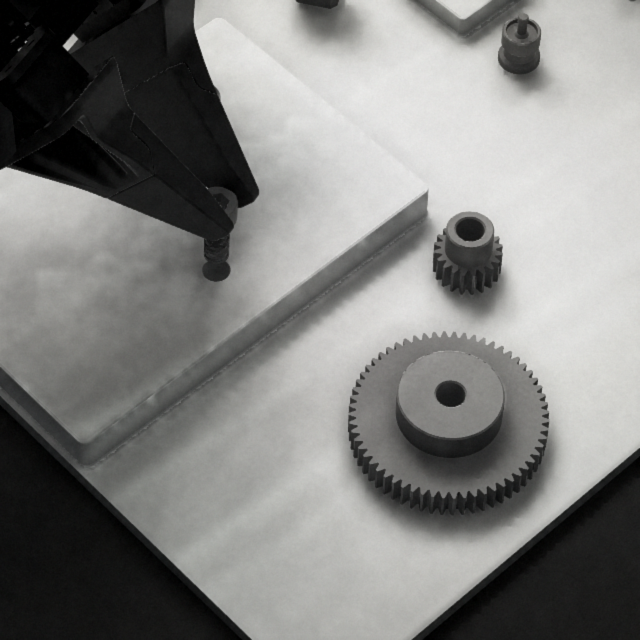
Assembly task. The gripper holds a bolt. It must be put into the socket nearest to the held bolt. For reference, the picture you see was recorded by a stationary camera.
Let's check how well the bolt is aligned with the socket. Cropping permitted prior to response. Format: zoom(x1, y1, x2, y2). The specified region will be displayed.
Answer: zoom(150, 200, 250, 300)
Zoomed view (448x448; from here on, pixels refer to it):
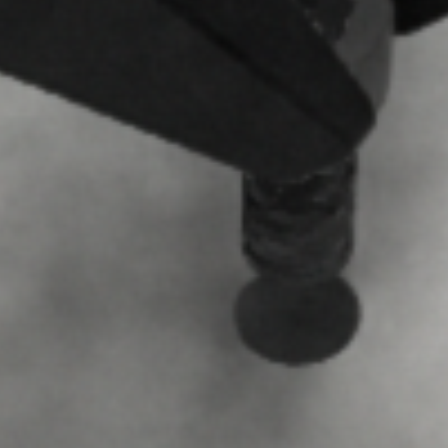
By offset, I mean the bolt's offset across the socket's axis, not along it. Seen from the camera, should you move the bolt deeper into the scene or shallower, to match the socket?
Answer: Shallower
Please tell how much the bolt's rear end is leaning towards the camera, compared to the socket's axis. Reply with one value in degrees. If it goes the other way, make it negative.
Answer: 2
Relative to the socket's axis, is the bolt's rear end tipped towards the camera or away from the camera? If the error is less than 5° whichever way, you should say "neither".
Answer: neither
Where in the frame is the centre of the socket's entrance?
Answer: (297, 313)
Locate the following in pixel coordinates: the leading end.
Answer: (298, 245)
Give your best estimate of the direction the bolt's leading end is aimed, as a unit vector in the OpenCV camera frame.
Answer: [-0.04, 0.56, 0.83]
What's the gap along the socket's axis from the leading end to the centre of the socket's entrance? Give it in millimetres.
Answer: 3.3 mm
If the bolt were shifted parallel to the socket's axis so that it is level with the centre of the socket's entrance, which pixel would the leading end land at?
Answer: (299, 272)
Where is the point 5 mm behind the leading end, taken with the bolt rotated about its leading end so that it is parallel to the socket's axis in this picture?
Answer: (296, 202)
